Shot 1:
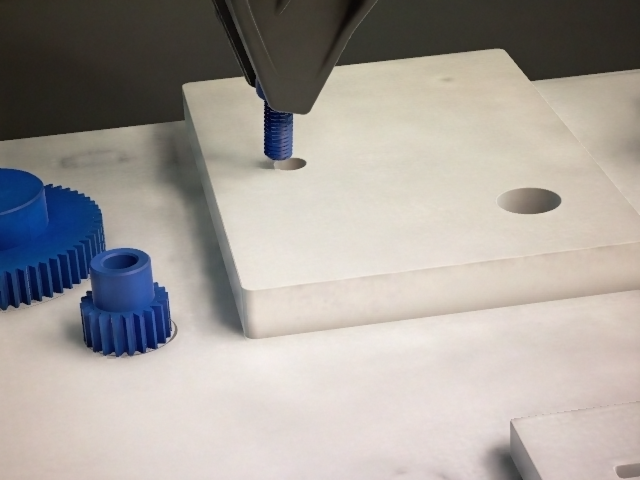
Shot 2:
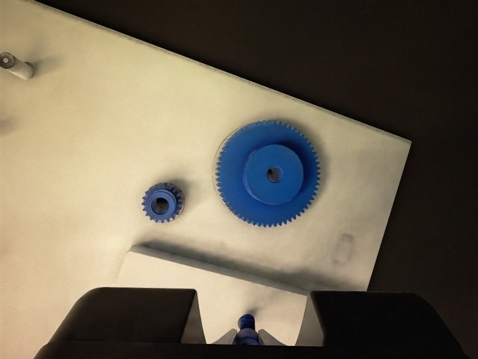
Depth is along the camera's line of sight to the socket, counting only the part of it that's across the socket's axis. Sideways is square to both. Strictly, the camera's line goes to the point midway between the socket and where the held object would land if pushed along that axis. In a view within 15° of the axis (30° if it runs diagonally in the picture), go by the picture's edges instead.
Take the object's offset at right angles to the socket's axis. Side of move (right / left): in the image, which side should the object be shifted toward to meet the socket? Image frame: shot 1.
Right
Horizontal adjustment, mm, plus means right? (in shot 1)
3.1 mm
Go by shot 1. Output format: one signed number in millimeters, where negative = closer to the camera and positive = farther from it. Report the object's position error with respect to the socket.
-1.1
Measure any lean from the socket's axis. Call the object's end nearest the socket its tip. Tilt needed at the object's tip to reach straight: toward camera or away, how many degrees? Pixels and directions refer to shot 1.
Toward, 11°
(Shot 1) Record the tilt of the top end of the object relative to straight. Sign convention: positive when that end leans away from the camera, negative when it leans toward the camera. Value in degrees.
-11°
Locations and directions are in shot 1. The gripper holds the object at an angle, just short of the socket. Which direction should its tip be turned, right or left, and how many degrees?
Right, 4 degrees
